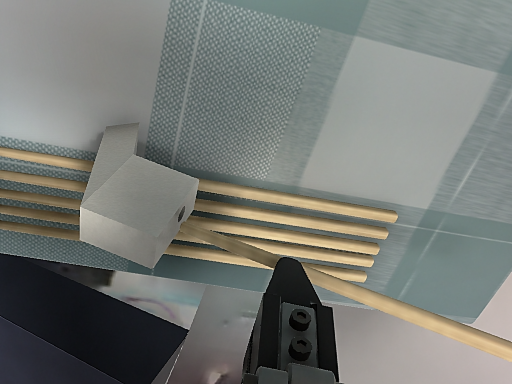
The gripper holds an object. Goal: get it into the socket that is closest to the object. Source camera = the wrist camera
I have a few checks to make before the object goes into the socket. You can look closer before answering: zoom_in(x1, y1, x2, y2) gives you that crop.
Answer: zoom_in(130, 130, 260, 260)
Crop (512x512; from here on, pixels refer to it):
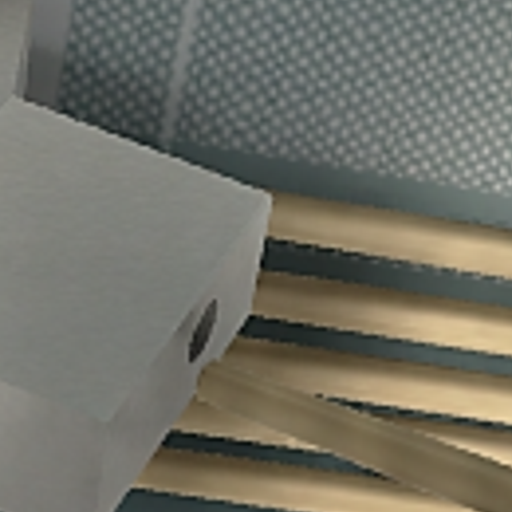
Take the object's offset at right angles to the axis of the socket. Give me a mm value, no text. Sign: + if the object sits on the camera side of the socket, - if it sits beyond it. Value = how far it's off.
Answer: 2.8
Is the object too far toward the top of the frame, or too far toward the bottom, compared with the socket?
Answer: Too far toward the bottom
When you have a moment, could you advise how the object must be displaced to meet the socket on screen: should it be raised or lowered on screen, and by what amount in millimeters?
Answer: Raised, 4.1 mm
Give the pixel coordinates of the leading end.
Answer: (201, 377)
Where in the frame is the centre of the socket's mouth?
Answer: (203, 331)
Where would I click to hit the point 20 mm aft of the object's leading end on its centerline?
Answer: (397, 452)
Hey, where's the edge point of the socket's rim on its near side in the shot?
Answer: (196, 328)
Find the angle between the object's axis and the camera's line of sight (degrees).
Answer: 74°
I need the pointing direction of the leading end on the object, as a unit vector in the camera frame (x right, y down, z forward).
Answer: [-0.93, -0.33, 0.17]
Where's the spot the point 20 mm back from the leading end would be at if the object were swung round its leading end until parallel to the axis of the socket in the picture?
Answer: (399, 455)
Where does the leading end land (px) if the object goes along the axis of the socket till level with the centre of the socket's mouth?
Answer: (180, 369)
